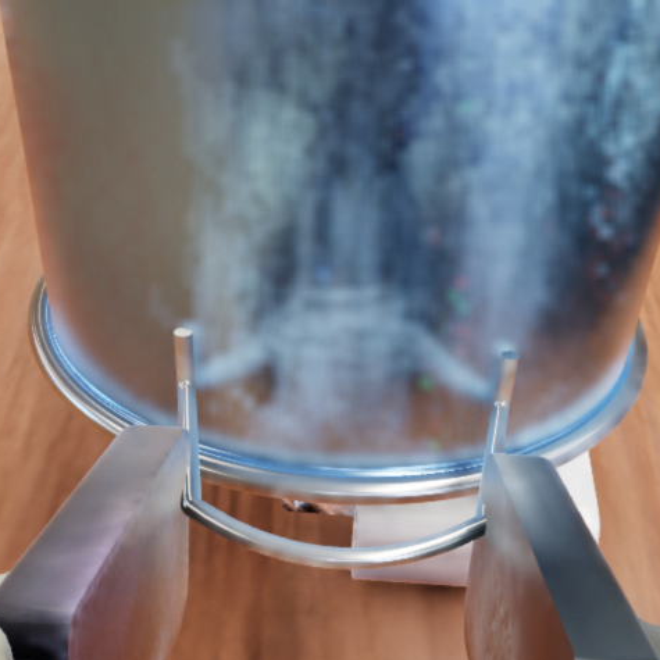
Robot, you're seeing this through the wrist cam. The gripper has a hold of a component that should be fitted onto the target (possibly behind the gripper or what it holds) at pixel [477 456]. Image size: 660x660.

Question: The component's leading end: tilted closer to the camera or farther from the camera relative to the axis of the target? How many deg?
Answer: Closer, 9 deg

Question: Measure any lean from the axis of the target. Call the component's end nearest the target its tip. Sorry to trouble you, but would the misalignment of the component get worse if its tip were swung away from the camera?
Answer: No

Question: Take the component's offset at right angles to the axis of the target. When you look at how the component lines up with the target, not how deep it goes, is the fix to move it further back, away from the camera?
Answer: Yes

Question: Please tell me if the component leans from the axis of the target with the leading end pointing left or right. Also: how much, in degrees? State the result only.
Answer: Right, 1 deg

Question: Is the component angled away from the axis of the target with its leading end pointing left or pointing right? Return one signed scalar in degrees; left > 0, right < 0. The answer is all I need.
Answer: -1
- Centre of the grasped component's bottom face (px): (348, 307)
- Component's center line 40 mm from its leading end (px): (365, 48)
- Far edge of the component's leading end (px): (383, 194)
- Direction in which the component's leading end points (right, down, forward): [-0.10, 0.79, 0.61]
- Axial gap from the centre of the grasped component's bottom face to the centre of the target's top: 39 mm
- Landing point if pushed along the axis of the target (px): (338, 464)
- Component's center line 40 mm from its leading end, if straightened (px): (363, 65)
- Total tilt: 9 deg
